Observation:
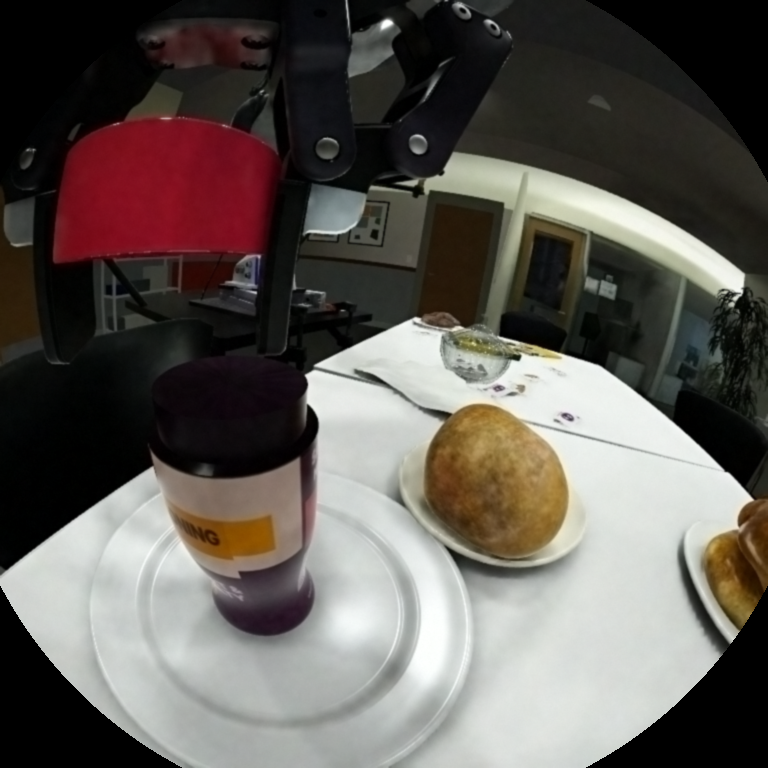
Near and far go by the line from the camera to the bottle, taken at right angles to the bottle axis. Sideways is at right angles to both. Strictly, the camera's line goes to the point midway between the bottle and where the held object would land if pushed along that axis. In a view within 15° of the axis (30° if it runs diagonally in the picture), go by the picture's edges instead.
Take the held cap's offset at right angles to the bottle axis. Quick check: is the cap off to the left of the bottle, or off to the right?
It's off to the left.

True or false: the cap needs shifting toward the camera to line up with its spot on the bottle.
False
